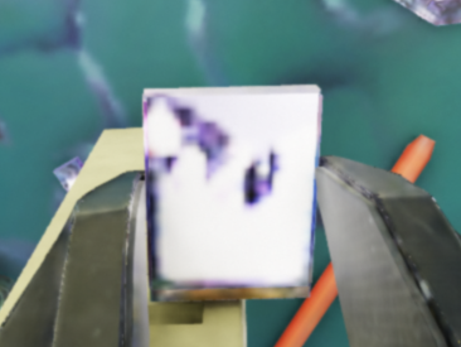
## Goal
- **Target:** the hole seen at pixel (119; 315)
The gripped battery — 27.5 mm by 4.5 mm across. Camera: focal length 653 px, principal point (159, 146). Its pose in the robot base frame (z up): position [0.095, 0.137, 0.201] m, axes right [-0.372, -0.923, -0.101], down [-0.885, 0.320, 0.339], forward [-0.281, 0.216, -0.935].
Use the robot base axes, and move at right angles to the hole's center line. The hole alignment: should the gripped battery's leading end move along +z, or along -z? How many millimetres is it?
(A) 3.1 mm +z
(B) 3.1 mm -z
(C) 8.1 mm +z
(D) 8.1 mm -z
A
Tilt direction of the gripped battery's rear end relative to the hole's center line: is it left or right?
Right
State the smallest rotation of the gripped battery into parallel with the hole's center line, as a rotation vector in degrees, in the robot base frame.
[0, -1, 4]
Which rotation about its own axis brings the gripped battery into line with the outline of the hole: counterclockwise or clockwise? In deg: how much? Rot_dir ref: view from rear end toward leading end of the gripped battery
7° clockwise
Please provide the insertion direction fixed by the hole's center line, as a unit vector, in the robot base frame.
[-0.96, 0.28, 0.00]
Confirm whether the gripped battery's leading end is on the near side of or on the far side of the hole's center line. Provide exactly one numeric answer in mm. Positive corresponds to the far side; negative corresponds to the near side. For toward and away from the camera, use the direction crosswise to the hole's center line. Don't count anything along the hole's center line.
0.4
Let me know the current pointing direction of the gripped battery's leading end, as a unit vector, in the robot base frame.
[-0.94, 0.35, 0.02]
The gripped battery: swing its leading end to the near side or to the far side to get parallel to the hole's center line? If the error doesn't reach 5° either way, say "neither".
neither
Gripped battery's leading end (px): (228, 294)
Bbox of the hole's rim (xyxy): [33, 303, 204, 327]
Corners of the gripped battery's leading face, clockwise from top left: (149, 289), (304, 285), (310, 299), (149, 303)
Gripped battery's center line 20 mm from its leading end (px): (229, 186)
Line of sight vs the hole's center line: 57°
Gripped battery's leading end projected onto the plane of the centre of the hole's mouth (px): (229, 302)
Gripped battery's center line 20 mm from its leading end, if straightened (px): (220, 187)
